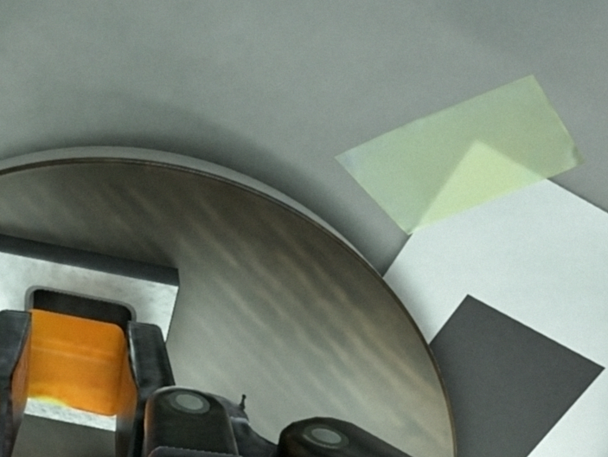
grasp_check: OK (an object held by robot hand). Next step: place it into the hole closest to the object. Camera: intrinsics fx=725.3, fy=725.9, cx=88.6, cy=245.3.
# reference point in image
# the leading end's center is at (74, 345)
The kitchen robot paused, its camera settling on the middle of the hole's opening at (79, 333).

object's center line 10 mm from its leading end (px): (67, 373)
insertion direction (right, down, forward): [0.07, -0.31, 0.95]
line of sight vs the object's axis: 35 degrees
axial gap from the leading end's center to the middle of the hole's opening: 5 mm
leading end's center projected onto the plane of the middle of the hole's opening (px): (76, 335)
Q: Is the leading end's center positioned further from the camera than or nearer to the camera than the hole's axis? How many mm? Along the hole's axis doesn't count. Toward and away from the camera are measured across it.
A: further, 1 mm
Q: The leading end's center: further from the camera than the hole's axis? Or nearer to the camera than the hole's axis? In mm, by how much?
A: further, 1 mm
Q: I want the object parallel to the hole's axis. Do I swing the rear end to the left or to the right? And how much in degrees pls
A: right, 1 degree
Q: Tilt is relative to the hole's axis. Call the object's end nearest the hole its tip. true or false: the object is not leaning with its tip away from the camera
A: true
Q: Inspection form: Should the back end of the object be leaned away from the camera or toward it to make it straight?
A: The back end should be leaned 9° toward the camera.
